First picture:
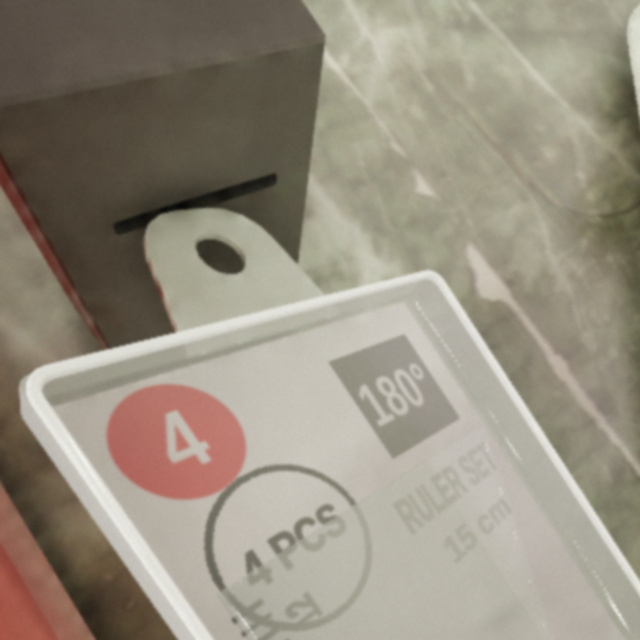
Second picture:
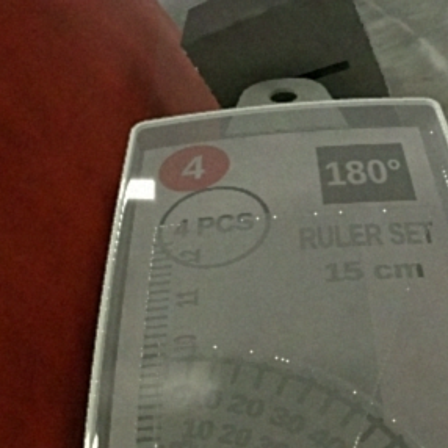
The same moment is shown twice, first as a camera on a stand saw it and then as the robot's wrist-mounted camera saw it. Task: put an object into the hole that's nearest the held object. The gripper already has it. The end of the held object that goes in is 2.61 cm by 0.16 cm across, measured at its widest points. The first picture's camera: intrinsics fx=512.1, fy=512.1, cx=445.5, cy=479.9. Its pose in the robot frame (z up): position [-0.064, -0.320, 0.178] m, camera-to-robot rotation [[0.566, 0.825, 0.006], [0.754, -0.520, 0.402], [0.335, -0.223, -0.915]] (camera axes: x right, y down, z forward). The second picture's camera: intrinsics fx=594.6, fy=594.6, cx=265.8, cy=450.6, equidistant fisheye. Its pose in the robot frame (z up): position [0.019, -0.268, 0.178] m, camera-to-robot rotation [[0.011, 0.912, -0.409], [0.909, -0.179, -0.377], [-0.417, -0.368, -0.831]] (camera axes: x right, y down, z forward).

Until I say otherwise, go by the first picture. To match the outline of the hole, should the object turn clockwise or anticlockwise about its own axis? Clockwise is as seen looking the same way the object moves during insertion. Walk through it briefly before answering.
Across its leading end, its midline runs from (144, 215) to (232, 208)
Matched to the hole, that would run from (145, 226) to (234, 198)
So it's rolled about 18° clockwise
Answer: Anticlockwise
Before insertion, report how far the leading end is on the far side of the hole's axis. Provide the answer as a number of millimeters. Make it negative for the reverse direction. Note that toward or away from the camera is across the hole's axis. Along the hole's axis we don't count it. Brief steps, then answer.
The first picture: leading end at (191, 211), hole at (200, 202)
The second picture: leading end at (282, 80), hole at (299, 80)
Let g be the gap along the axis, d the offset away from the first picture's camera, and s the offset to the right in the first picture
s ≈ -2.0 mm
In the first picture it looks 0.4 mm out along the axis: 0.82 g + 0.58 d + 0.01 s = 0.4
In the second picture it looks -4.1 mm across the axis (right is positive): 0.58 d + 0.81 s = -4.1
Solving: g = 3.5 mm, d = -4.3 mm
Answer: -4.3
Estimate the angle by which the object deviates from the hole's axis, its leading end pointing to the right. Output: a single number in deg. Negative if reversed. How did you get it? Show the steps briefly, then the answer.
Leading end at (191, 211)
50 mm back along its center line: (373, 485)
If it were straight, that would be at (377, 482)
The difference has a component of 5.5 px to the left
At about 6.53 px/mm, that's 5.5 / 6.53 = 0.8 mm
Its rear end leans asin(0.8 / 50) = 1° that way, so its leading end points to the right
Answer: +1
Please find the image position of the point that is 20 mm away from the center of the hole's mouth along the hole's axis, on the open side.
(271, 305)
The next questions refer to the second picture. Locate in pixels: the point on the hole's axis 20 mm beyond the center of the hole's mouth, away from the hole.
(303, 120)
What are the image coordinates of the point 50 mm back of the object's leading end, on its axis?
(292, 213)
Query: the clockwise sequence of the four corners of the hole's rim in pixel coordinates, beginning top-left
(248, 93), (347, 59), (351, 68), (253, 101)
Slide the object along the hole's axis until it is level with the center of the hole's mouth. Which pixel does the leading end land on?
(282, 74)
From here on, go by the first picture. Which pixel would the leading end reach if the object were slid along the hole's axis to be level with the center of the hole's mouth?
(178, 192)
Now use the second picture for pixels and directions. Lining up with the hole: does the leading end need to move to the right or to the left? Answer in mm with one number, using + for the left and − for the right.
-4.2
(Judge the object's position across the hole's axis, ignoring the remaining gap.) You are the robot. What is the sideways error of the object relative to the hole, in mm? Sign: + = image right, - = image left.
-4.2 mm
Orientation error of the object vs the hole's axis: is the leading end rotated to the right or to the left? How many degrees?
0°
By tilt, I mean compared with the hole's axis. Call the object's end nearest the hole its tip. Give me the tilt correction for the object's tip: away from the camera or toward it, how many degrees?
Away from the camera, 2°
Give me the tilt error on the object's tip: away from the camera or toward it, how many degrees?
Toward the camera, 2°
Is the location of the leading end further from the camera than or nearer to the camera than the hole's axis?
Nearer
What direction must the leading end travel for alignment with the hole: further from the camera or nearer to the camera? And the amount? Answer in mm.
Further, 2.2 mm
